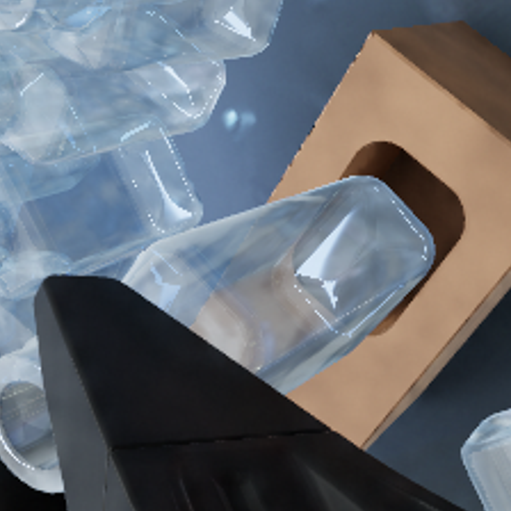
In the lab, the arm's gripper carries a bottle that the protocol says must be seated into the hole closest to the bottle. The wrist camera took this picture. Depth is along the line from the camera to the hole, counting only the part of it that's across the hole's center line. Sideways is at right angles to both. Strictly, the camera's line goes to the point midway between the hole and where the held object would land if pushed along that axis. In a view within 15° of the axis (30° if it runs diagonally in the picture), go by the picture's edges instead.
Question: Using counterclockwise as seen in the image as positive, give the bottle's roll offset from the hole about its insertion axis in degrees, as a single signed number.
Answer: -6
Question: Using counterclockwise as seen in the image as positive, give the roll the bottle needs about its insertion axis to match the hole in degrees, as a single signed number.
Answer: 6
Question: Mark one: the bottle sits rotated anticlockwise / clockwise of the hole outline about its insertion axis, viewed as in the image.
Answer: clockwise
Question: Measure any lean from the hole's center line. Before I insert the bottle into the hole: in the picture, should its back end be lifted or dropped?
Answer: Dropped
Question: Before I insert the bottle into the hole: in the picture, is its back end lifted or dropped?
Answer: Lifted
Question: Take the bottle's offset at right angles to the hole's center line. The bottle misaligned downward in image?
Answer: Yes
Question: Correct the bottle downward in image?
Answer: No
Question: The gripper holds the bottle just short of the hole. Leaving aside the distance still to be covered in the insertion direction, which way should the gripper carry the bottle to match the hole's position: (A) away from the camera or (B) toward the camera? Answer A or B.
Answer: B
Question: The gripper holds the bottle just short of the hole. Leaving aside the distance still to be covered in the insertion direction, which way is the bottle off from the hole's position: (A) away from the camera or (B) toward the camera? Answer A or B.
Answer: A
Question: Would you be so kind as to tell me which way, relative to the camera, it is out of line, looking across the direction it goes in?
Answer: Away from the camera
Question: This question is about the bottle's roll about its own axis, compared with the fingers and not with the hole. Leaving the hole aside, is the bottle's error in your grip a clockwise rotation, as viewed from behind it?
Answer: Yes
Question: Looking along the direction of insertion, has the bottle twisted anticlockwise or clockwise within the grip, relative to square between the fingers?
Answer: clockwise
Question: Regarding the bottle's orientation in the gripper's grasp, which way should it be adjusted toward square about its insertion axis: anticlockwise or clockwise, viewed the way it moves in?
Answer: Anticlockwise
